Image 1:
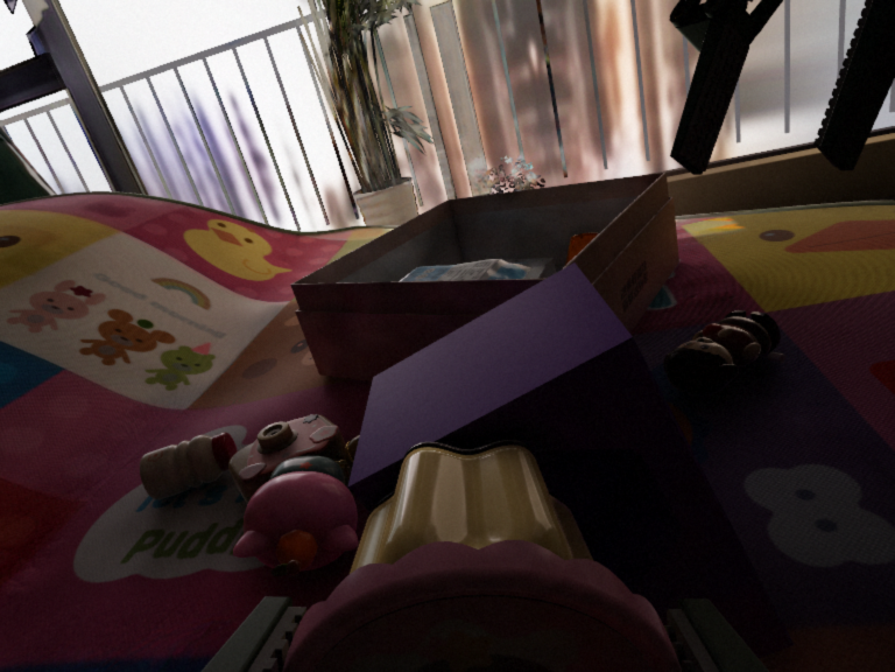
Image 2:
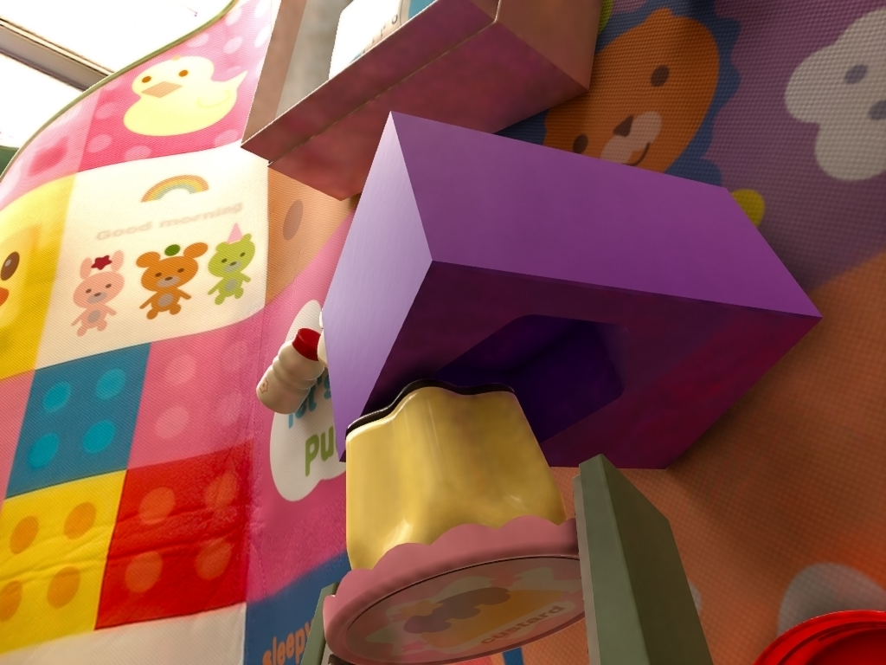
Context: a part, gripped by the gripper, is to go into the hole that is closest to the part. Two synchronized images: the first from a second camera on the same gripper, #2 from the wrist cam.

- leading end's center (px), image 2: (435, 427)
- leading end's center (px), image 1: (469, 511)
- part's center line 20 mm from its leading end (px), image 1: (473, 591)
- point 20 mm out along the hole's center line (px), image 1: (587, 614)
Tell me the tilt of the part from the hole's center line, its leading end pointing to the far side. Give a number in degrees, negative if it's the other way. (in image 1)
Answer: -1
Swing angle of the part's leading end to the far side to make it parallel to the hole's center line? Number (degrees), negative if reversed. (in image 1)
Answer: 1
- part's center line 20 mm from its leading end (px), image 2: (453, 507)
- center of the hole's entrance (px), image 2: (530, 387)
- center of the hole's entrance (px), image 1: (565, 536)
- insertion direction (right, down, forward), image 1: [-0.01, -0.40, 0.92]
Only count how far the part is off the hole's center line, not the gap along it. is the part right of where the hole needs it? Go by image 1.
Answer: no
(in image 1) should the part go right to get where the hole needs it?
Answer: yes
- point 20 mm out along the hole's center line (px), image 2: (557, 463)
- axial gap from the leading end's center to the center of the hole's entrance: 2.4 mm
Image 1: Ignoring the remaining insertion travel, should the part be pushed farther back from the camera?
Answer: Yes.
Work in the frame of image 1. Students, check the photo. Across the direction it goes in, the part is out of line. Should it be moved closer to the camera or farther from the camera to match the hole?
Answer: Farther
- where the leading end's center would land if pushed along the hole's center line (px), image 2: (433, 418)
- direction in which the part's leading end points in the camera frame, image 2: [-0.20, -0.75, 0.63]
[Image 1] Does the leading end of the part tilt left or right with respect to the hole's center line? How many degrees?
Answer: 1 degree right
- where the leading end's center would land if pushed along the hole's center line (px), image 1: (468, 503)
